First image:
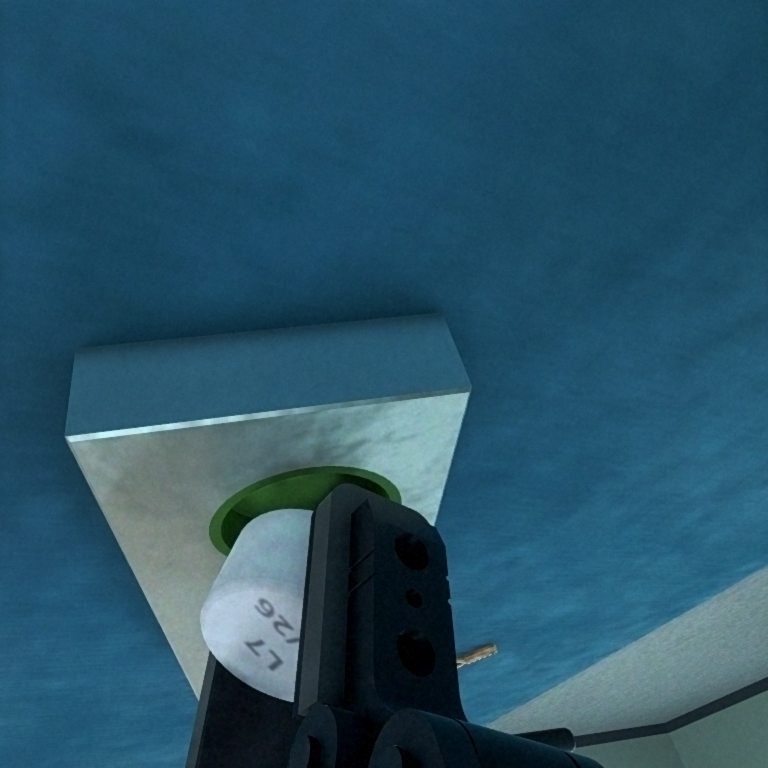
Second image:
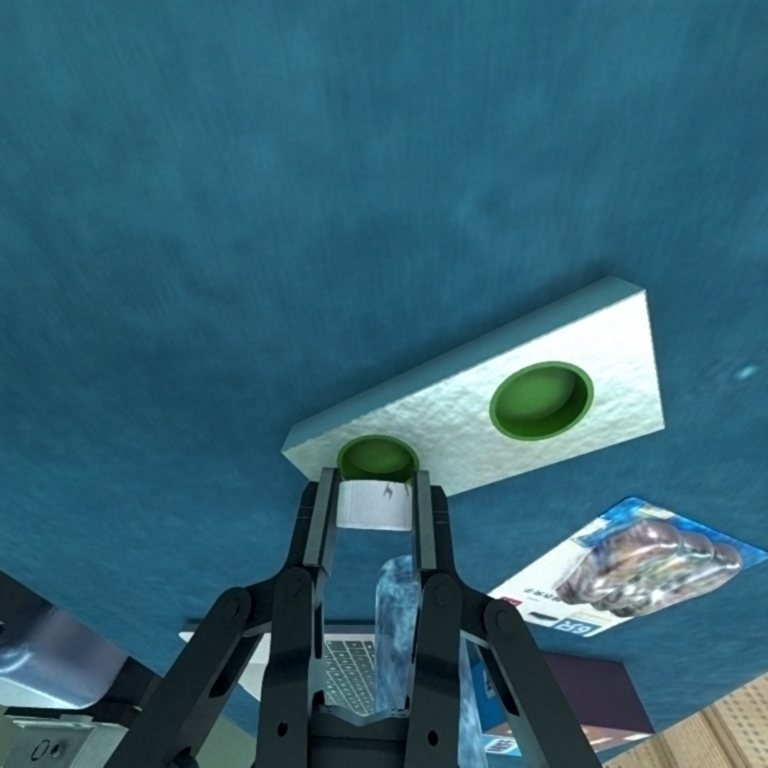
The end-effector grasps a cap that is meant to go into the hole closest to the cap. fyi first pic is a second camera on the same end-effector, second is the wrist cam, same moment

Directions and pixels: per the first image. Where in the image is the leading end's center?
(314, 571)
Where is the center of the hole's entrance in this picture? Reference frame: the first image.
(308, 521)
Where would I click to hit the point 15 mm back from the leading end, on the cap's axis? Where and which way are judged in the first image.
(287, 637)
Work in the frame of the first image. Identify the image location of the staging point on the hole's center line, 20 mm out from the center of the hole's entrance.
(323, 617)
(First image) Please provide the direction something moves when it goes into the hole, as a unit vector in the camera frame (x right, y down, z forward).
[-0.22, -0.74, 0.63]
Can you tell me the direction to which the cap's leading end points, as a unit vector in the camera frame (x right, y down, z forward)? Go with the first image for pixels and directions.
[0.23, -0.51, 0.83]
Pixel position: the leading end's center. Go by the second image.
(375, 485)
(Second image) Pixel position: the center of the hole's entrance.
(377, 465)
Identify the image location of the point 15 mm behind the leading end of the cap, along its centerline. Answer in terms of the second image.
(373, 522)
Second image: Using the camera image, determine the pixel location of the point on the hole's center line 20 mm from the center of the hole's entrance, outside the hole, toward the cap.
(374, 502)
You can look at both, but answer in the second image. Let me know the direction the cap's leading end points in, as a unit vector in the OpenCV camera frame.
[0.05, -0.90, 0.44]
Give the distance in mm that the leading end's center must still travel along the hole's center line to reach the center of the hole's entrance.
11.1 mm
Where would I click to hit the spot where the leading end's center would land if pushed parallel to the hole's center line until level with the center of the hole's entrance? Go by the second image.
(377, 466)
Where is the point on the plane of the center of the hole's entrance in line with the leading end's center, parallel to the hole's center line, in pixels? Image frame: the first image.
(306, 521)
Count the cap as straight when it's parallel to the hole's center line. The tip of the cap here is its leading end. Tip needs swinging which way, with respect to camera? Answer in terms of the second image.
Away from the camera.
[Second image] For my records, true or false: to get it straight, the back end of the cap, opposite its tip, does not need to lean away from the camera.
True
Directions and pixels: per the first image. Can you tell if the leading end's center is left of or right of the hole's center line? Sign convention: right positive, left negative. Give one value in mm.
-0.4
